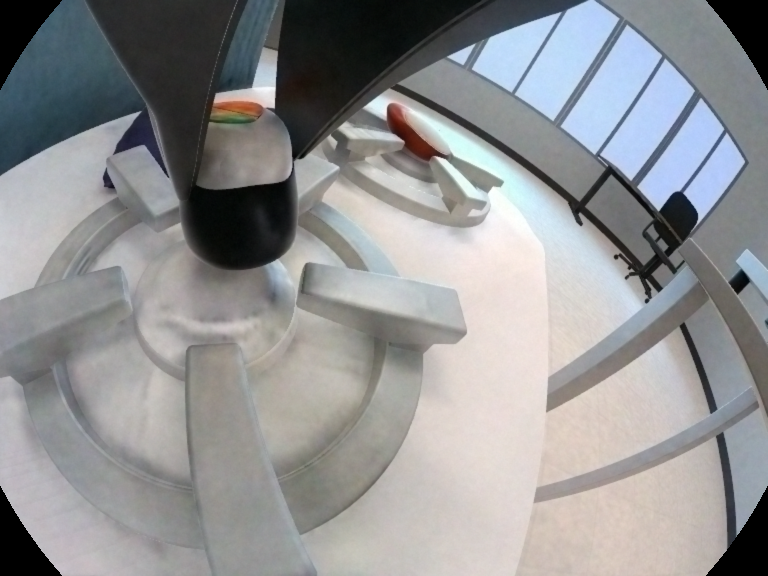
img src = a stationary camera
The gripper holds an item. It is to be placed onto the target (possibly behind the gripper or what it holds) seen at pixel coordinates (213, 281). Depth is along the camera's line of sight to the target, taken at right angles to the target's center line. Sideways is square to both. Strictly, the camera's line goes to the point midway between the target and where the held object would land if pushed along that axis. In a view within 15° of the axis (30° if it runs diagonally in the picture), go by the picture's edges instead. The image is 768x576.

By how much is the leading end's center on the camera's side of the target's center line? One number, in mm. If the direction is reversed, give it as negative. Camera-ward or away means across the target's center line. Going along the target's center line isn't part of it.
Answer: -7.3
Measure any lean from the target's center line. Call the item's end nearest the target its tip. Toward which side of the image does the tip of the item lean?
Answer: Right
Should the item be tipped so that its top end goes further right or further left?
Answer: right
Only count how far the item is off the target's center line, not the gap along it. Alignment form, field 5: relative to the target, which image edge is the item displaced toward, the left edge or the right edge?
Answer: Right edge
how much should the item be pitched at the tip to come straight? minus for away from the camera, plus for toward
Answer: -4°
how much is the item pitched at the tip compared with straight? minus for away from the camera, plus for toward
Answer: +4°
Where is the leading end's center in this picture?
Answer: (238, 226)
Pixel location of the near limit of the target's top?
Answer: (214, 340)
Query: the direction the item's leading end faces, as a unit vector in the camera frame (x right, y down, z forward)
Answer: [-0.30, 0.67, 0.68]
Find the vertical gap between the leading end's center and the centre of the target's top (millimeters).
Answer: 13.2
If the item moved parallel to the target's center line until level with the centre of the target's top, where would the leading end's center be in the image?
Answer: (235, 261)
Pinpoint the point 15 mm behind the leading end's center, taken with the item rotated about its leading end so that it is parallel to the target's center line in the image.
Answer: (243, 175)
